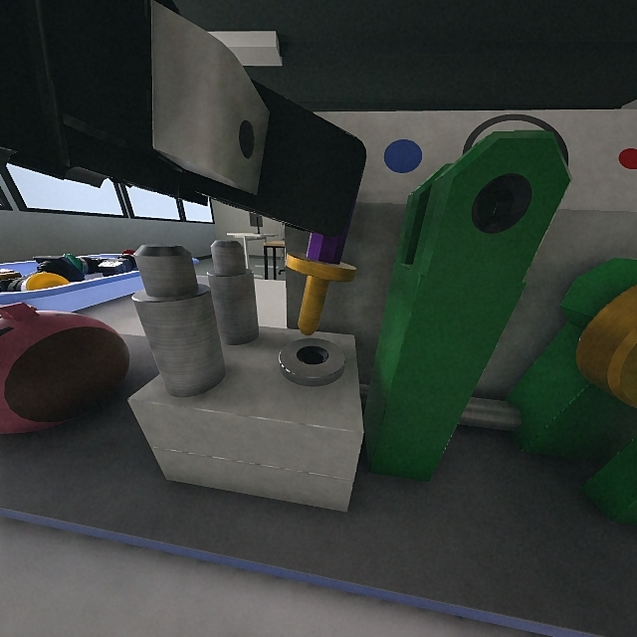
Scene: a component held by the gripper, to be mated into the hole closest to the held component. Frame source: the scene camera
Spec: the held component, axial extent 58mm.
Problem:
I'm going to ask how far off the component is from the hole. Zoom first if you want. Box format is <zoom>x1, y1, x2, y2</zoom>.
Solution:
<zoom>230, 250, 390, 410</zoom>
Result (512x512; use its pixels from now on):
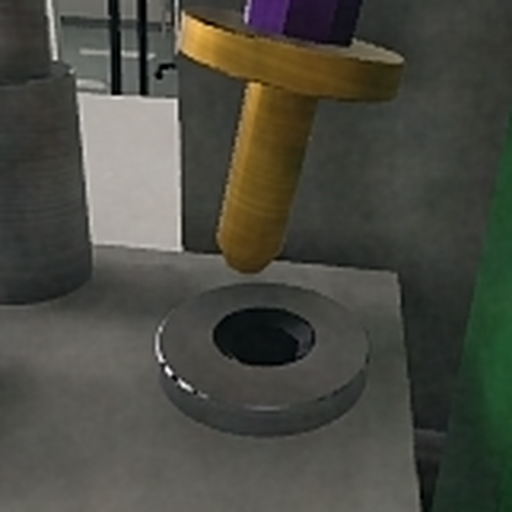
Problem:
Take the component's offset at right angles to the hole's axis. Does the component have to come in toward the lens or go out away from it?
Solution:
in
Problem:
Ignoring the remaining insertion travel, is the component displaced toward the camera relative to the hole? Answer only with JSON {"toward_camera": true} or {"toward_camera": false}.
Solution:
{"toward_camera": false}
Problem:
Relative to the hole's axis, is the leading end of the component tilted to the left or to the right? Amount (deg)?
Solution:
10.1° left
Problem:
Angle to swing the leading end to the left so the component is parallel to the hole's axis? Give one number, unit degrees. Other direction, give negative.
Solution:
-10.1
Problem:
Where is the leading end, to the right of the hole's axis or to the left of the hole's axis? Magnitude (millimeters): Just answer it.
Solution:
2.6 mm left
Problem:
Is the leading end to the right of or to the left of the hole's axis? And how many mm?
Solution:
2.6 mm left
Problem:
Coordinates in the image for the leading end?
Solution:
(244, 264)
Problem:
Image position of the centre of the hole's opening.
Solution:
(264, 334)
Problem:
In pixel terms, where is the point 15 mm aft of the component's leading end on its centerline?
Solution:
(270, 149)
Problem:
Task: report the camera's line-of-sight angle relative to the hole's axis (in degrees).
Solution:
55.1
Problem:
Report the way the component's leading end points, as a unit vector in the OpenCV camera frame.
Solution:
[-0.22, 0.90, 0.37]
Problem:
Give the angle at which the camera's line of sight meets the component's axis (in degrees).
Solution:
63.2
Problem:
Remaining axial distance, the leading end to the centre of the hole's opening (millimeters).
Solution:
7.7 mm
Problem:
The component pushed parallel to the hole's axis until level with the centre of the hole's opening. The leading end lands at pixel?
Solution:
(243, 317)
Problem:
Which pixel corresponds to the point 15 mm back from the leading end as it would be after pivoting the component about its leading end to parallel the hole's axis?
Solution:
(247, 147)
